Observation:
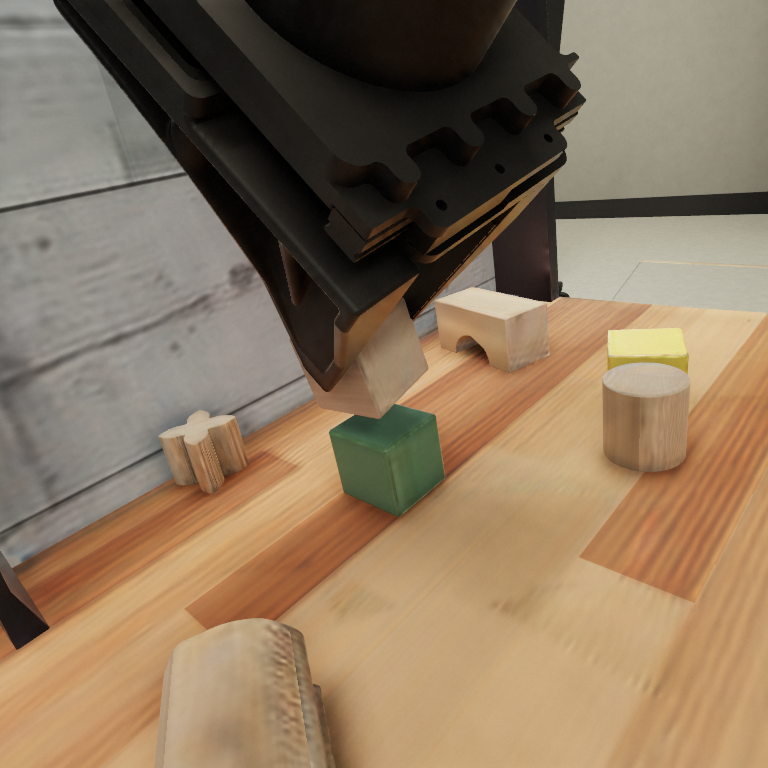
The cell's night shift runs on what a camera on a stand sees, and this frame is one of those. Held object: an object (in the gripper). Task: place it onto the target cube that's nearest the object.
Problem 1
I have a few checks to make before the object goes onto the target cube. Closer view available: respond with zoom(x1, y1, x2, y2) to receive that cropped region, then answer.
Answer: zoom(300, 300, 470, 470)
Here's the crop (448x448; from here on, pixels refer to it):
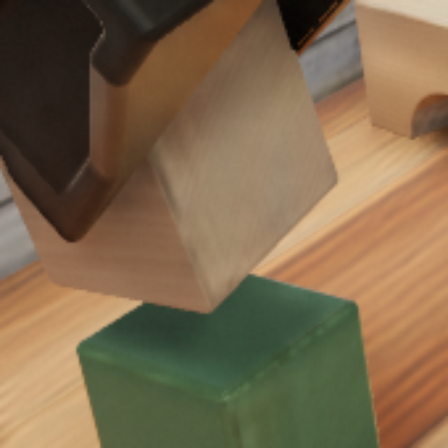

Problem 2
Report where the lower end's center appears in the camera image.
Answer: (196, 235)

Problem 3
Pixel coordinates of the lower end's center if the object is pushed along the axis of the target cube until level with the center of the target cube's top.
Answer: (212, 320)

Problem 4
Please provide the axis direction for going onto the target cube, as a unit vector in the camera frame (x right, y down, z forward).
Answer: [0.17, 0.90, 0.41]

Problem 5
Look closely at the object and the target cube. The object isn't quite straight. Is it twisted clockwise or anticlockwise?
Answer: anticlockwise

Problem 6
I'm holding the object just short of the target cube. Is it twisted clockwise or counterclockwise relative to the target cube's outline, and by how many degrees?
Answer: Counterclockwise, 4 degrees.

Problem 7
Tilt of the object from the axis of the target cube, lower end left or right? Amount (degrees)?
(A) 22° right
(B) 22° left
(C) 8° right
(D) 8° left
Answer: C

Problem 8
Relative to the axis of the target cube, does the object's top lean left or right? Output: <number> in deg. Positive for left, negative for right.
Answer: 8

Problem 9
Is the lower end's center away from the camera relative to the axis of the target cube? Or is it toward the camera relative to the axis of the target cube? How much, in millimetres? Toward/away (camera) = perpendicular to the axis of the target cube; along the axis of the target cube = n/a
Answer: 0 mm

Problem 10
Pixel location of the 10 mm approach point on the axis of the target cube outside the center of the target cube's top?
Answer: (202, 256)

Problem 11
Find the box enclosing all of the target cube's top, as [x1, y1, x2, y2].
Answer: [69, 257, 363, 397]

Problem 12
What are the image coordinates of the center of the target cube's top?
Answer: (215, 321)

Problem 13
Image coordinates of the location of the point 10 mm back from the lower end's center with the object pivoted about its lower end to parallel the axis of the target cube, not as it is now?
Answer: (183, 168)

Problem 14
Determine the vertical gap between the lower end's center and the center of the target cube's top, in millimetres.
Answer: 13 mm

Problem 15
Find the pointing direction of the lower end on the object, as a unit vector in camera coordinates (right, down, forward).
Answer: [0.30, 0.82, 0.48]

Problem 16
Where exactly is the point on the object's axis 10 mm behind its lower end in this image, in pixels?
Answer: (172, 173)

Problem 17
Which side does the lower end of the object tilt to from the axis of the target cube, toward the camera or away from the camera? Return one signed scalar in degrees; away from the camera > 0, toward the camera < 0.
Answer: 5

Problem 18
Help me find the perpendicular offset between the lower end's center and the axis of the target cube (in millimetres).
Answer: 0 mm
